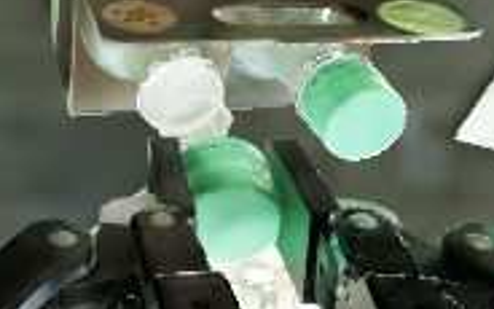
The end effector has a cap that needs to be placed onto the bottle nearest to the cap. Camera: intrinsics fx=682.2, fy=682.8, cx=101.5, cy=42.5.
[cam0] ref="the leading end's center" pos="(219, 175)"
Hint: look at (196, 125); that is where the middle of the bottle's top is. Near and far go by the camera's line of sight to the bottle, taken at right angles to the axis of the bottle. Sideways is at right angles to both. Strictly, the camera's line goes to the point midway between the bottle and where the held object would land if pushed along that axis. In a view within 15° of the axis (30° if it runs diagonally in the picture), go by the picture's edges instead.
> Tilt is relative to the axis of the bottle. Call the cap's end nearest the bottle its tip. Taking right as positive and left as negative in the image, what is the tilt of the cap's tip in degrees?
9°
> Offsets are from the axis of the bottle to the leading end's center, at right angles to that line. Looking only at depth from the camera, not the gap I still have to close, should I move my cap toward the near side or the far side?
Toward the near side.
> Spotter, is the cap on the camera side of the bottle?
No
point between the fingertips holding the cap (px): (219, 173)
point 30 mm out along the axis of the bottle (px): (230, 196)
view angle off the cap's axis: 41°
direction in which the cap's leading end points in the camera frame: [0.01, -0.49, 0.87]
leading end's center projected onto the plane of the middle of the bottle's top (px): (197, 131)
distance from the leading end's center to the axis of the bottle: 1.9 mm
